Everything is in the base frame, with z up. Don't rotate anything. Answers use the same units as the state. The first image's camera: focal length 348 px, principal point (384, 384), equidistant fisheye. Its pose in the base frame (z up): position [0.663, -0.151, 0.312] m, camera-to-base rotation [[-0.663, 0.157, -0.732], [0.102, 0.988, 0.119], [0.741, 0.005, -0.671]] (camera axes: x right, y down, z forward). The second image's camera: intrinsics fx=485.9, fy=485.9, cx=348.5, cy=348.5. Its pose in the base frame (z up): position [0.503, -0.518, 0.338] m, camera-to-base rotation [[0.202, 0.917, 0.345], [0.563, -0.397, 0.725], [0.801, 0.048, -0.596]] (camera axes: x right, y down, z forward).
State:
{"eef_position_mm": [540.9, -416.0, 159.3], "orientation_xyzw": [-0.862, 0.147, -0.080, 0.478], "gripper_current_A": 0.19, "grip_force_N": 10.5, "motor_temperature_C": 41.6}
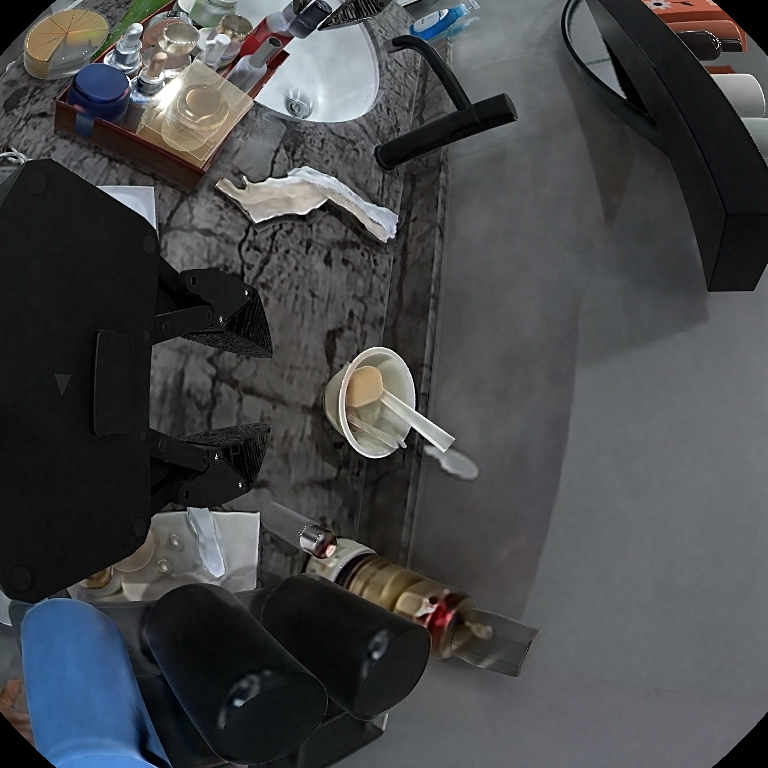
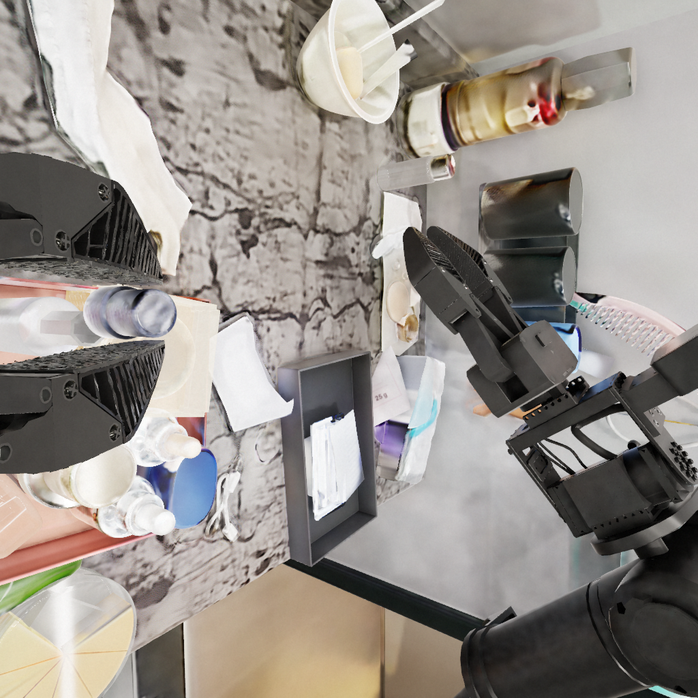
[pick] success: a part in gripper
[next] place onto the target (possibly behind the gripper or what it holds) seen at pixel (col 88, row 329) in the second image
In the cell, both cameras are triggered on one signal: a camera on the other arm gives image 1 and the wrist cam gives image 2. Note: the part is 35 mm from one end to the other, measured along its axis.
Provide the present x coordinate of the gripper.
540.9

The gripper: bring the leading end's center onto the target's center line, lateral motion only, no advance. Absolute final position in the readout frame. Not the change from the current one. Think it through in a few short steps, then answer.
Now at [540.9, -416.0, 159.3]
Move by [7.3, -1.0, 0.0]
x: 540.9 + 7.3 = 548.2
y: -416.0 - 1.0 = -417.0
z: 159.3 + 0.0 = 159.3
Answer: [548.2, -417.0, 159.3]
